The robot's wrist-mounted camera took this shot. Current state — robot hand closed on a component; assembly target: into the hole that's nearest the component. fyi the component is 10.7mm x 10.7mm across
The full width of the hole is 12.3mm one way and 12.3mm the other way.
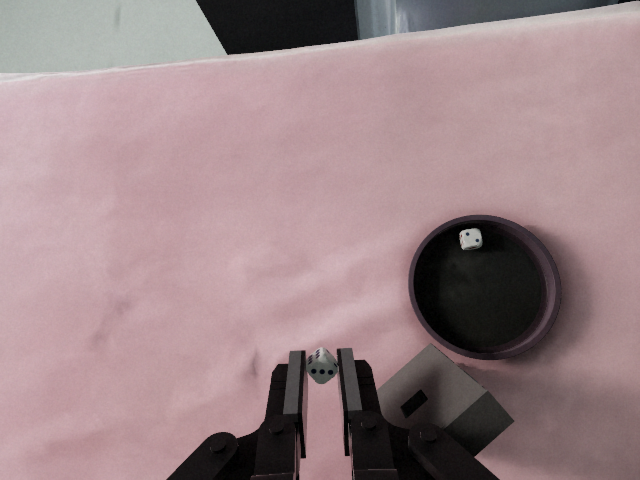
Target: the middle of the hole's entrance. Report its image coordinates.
(413, 403)

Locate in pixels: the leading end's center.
(329, 374)

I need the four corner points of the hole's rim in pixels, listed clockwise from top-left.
(399, 407), (420, 388), (428, 399), (405, 419)

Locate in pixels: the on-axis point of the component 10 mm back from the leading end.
(315, 357)

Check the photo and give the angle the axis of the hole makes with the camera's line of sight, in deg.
66

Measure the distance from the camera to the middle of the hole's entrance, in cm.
19.1 cm

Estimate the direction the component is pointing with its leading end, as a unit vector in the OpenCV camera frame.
[0.63, 0.76, 0.15]

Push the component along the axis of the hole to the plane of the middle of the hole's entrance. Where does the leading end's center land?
(378, 430)

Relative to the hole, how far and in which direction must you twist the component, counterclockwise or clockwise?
Twist it 7° counterclockwise.

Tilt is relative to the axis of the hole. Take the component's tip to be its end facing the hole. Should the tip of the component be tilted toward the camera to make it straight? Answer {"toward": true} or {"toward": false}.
{"toward": true}

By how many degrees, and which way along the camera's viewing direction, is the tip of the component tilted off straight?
10° away from the camera

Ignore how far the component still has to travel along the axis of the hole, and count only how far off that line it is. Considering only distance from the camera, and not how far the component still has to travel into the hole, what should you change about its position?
Move it closer to the camera

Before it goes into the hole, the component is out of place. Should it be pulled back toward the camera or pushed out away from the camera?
Pulled back
